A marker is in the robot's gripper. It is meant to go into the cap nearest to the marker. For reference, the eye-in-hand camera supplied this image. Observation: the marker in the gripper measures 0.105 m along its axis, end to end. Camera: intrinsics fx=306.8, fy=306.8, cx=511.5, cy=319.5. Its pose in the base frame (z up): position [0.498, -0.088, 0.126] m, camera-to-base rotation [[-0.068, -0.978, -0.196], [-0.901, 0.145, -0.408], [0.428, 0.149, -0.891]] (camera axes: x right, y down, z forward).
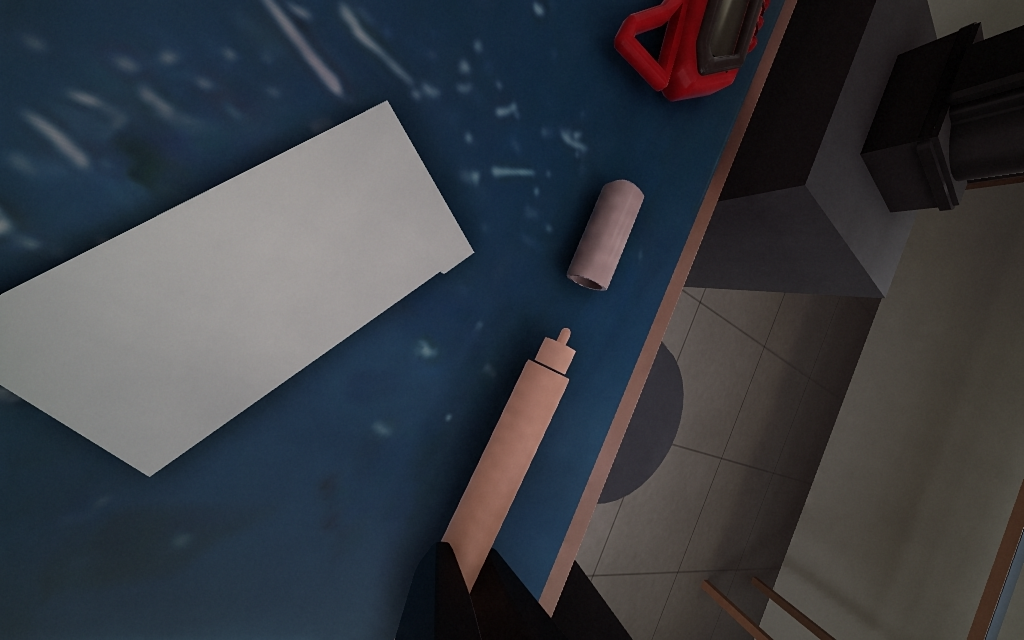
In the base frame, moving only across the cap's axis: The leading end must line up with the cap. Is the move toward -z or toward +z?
-z
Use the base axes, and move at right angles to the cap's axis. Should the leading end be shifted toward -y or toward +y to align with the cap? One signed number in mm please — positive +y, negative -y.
-2.1
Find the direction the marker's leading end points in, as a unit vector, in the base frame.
[0.83, -0.56, -0.03]
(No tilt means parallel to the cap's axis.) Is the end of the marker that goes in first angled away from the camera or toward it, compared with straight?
away
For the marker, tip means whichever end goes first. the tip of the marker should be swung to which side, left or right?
left
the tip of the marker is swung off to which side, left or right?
right
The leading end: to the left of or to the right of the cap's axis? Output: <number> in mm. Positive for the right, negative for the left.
0.1
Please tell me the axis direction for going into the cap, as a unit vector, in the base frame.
[0.87, -0.49, 0.00]
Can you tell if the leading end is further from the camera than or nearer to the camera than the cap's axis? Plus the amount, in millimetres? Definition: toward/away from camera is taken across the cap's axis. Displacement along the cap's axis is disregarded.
4.1 mm nearer
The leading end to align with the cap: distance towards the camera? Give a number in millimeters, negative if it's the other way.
-4.1
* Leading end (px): (567, 328)
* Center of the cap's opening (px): (586, 282)
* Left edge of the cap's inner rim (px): (570, 276)
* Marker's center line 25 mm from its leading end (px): (527, 413)
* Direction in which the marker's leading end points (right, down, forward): [0.44, -0.89, 0.09]
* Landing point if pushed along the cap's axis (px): (587, 279)
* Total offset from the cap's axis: 4.1 mm
